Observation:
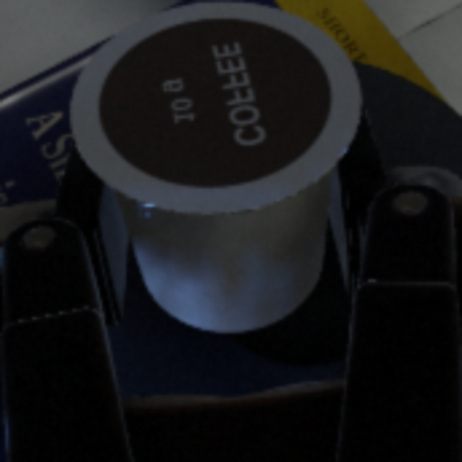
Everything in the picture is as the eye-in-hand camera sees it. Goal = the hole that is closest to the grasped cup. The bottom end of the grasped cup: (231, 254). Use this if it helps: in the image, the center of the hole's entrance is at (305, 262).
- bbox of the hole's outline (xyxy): [200, 164, 409, 365]
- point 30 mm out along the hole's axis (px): (316, 220)
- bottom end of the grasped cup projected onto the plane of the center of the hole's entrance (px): (232, 262)
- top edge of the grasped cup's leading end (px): (232, 183)
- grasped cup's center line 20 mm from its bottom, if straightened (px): (230, 226)
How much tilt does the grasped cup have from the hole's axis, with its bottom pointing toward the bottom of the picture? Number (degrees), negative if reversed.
+19
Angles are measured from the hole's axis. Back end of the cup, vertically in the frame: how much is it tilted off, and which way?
19°, up
